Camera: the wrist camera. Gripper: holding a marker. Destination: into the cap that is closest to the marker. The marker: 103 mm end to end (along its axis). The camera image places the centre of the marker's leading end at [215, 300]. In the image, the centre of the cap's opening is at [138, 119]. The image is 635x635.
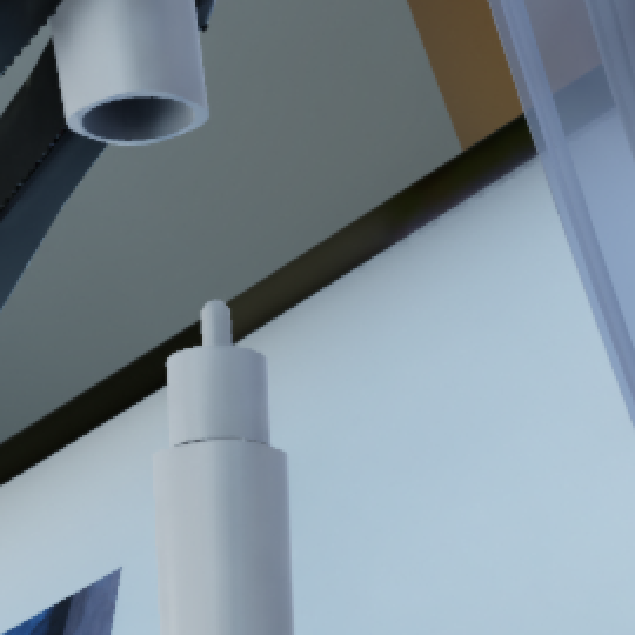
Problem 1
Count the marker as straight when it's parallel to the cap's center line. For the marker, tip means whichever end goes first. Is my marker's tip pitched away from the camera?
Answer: Yes.
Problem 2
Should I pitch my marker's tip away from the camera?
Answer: No.
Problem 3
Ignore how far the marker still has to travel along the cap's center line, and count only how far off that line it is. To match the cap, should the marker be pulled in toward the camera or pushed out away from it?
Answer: Pushed out
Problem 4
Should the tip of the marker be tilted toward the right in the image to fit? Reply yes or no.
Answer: no
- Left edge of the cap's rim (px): [81, 125]
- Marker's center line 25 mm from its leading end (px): [224, 547]
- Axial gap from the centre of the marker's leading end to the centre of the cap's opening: 17.3 mm
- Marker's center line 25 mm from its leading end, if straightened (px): [246, 546]
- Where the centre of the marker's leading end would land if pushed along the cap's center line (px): [191, 110]
